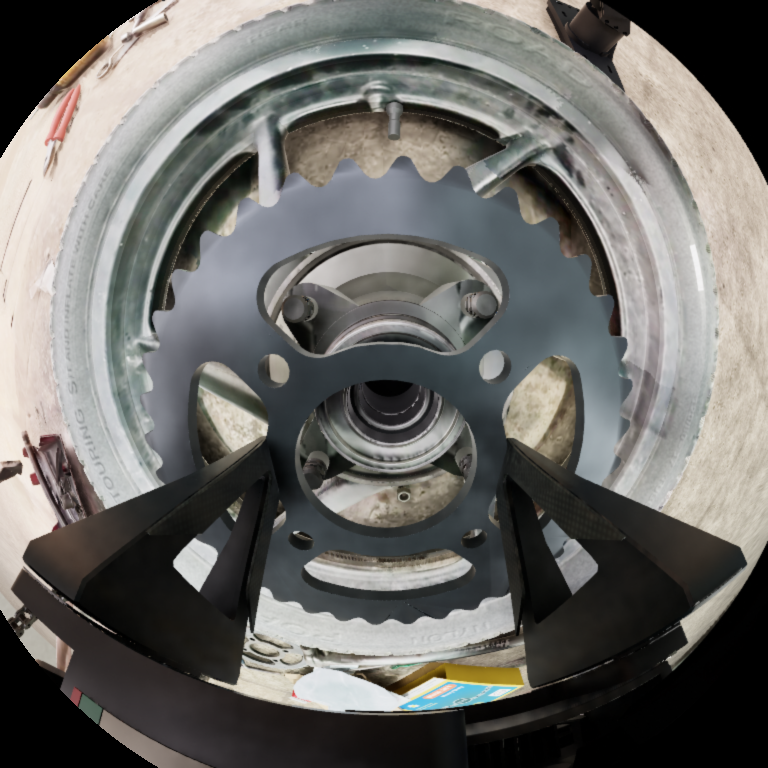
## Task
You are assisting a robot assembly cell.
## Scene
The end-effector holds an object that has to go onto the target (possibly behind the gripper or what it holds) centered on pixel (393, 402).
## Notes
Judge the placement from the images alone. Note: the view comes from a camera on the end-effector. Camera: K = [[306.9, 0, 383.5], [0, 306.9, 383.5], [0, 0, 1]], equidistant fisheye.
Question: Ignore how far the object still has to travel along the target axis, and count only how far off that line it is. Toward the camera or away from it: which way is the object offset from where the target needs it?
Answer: Away
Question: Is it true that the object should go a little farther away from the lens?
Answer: No
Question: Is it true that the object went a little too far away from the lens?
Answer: Yes
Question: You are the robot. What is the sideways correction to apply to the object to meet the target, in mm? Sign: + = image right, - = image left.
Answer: +3.5 mm
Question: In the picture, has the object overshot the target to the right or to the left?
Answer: It has overshot to the left.
